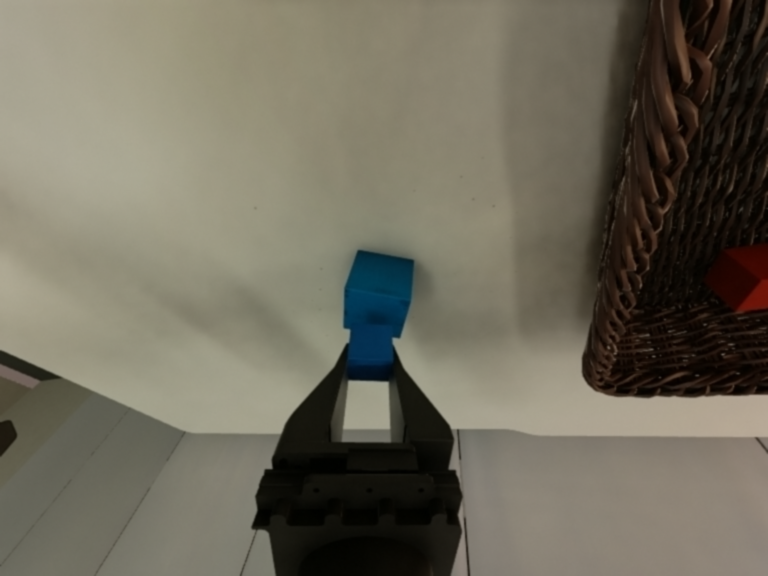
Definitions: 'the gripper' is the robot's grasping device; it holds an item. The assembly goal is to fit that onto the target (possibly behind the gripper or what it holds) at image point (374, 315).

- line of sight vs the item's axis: 54.5°
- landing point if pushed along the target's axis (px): (374, 317)
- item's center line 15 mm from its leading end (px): (369, 353)
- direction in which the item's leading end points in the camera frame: [-0.01, -0.69, 0.72]
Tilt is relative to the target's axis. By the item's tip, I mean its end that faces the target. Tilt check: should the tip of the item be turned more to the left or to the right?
right
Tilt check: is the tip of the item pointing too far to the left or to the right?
left
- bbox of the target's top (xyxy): [342, 287, 411, 339]
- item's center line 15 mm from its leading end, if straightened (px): (366, 353)
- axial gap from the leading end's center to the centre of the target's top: 18.1 mm
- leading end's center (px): (370, 336)
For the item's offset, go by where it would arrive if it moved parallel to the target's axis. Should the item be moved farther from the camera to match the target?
No
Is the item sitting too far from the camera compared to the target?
Yes
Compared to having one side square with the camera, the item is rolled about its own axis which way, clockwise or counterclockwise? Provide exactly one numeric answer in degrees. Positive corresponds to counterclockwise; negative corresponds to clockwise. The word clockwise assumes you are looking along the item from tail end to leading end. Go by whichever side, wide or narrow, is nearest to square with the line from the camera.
-2.4
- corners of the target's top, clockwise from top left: (343, 287), (411, 300), (400, 339), (342, 329)
